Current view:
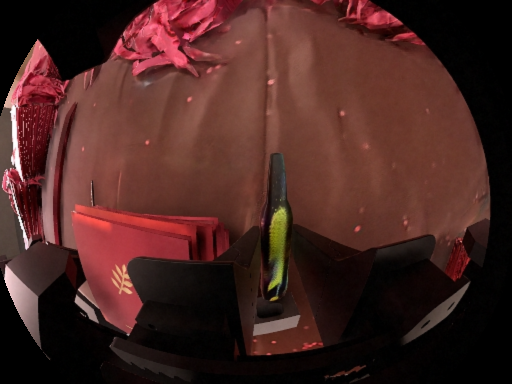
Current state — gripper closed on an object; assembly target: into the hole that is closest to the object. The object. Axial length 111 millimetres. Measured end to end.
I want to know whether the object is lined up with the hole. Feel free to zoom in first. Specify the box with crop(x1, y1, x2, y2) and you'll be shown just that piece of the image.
crop(210, 230, 330, 350)
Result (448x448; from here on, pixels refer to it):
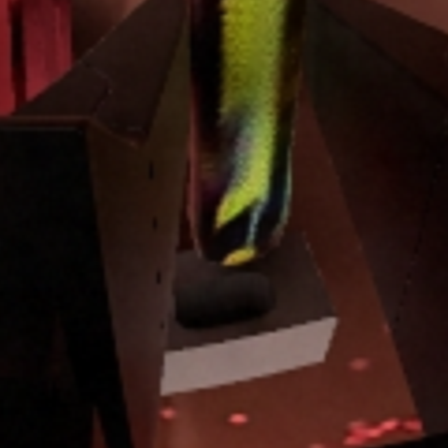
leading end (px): [236, 255]
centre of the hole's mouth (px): [223, 300]

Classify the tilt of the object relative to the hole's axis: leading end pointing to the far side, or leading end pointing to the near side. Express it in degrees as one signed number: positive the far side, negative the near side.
-1

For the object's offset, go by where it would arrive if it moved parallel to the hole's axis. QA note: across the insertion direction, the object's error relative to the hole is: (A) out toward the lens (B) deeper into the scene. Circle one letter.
B
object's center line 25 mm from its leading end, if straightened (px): [241, 185]
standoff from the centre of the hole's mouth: 1.0 mm
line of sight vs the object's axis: 34 deg

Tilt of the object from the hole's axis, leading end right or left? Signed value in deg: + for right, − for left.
0

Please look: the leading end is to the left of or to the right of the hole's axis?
right

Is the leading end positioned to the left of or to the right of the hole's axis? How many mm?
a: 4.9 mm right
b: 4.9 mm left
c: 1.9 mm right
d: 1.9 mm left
c
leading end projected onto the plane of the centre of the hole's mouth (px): [236, 257]
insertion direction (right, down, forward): [0.03, 0.92, 0.40]
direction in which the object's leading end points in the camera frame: [0.03, 0.92, 0.38]
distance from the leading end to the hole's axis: 11.4 mm
